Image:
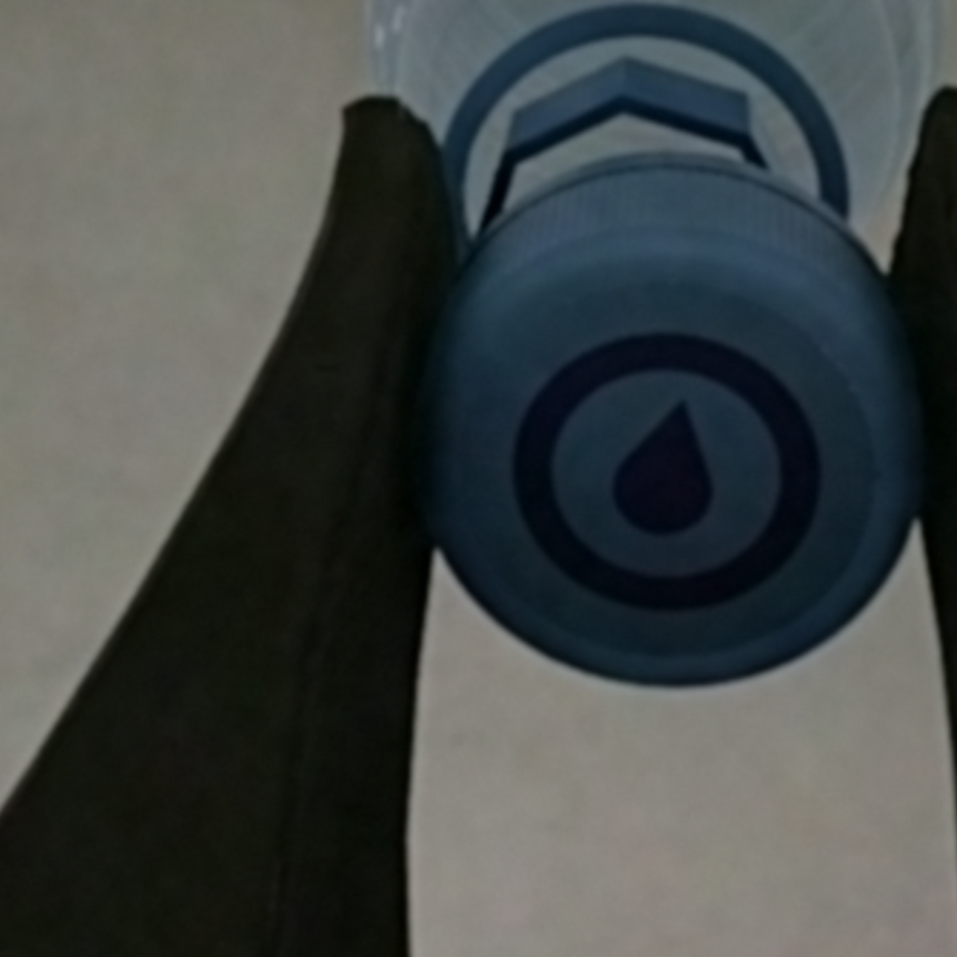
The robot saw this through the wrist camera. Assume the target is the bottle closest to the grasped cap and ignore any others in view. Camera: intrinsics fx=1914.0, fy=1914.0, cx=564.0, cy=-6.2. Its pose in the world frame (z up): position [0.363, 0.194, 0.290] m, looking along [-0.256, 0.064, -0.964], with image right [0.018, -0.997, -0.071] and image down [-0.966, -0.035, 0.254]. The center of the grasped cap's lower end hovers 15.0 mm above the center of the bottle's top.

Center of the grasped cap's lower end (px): [670, 374]
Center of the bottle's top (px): [635, 261]
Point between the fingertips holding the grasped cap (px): [669, 201]
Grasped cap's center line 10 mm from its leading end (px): [667, 447]
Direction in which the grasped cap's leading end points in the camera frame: [0.07, -0.25, 0.96]
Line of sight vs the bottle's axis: 23 degrees
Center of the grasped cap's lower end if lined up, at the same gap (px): [627, 350]
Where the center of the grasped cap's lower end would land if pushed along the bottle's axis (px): [673, 282]
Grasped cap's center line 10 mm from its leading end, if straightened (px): [667, 447]
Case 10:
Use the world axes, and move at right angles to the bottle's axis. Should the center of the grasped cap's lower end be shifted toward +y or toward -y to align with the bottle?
+y
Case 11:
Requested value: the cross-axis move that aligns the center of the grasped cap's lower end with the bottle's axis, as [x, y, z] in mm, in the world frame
[1.6, 2.8, 0.0]
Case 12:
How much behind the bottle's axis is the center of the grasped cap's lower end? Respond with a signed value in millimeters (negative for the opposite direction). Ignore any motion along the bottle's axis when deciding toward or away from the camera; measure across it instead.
1.5
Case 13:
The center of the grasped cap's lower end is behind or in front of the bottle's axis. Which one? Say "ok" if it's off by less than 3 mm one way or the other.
ok
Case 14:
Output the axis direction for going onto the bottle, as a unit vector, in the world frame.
[0.00, 0.00, -1.00]
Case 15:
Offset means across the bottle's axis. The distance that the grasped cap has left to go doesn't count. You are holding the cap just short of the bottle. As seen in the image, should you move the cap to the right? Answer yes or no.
No
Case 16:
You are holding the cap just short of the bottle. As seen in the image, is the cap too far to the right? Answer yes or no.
Yes
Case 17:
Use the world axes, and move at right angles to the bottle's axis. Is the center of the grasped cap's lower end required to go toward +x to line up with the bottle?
Yes
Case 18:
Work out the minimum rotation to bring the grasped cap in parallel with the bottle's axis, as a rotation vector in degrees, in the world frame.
[0, 0, 0]
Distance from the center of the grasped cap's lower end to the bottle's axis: 3.2 mm
